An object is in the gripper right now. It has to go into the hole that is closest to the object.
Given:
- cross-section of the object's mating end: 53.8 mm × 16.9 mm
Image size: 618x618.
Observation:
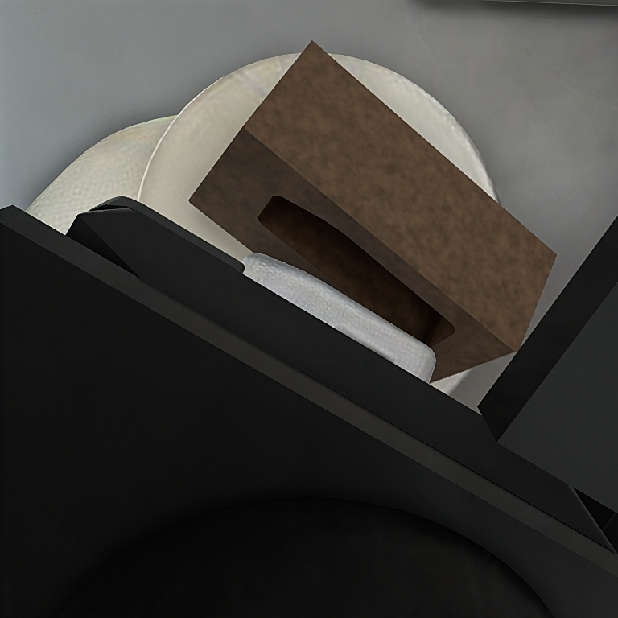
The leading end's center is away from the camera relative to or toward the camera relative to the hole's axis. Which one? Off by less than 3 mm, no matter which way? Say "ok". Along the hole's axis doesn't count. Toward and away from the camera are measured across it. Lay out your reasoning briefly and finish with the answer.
Leading end at [340, 309], hole at [357, 274]
Gap along the axis ≈ 4.8 mm
Pushed straight in, it lands at [348, 295]
Its miss has a component of 22.8 px away from the camera
Scale that way ≈ 2.28 px/mm
Offset = 22.8 / 2.28 = 10.0 mm
Answer: Away
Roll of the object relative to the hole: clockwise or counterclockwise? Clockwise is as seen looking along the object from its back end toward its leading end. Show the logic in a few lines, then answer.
Across its leading end, its midline runs from [249, 255] to [427, 361]
Matched to the hole, that would run from [253, 250] to [421, 365]
So it's rolled about 7° counterclockwise
Answer: Counterclockwise
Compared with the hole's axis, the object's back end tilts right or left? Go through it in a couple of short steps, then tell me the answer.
Leading end at [340, 309]
10 mm back along its center line: [325, 342]
If it were straight, that would be at [322, 340]
The difference has a component of 3.5 px right
At about 4.2 px/mm, that's 3.5 / 4.2 = 0.8 mm
Its back end leans asin(0.8 / 10) = 5° that way, so its leading end points left
Answer: Right
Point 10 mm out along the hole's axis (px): [339, 305]
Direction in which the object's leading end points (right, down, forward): [0.37, -0.77, 0.51]
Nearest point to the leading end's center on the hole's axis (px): [349, 289]
